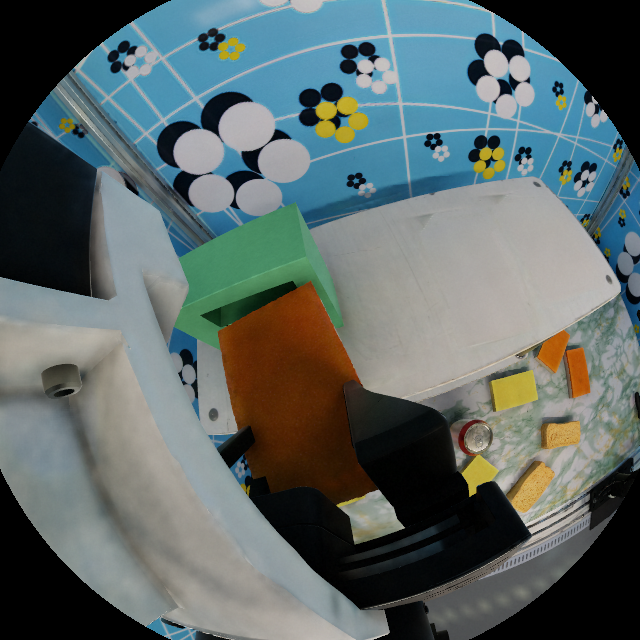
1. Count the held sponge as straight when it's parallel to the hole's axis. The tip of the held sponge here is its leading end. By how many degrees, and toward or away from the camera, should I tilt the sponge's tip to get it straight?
6 degrees, toward the camera.

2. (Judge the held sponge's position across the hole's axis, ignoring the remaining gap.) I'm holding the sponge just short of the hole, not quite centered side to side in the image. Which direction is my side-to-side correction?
Leftward.

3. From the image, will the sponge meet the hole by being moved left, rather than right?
Yes

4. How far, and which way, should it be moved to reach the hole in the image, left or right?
11.2 mm left

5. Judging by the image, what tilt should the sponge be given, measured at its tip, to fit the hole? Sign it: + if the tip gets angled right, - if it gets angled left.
10°
